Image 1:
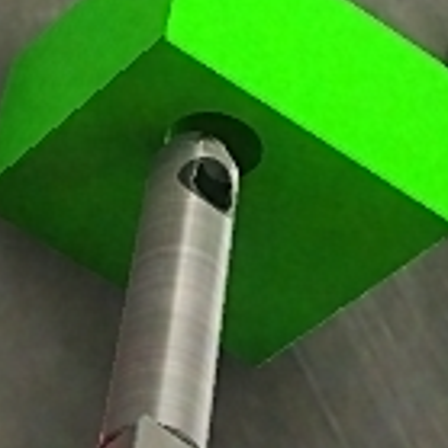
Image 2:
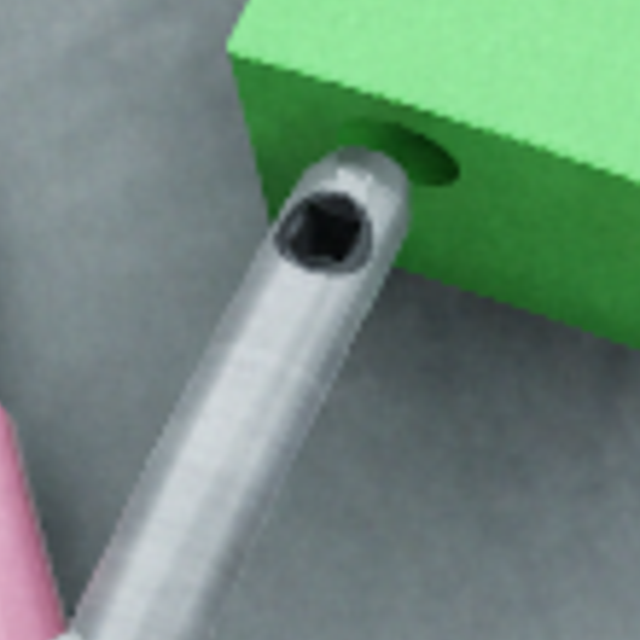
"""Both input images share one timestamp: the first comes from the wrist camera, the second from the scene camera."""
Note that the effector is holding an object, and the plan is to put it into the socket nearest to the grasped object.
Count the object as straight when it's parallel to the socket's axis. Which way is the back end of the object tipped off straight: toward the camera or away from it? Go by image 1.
The back end is tipped toward the camera.
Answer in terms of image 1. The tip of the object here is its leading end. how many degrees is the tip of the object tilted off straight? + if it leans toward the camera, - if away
-9°
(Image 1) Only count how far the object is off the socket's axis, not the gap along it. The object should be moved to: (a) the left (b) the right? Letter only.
b
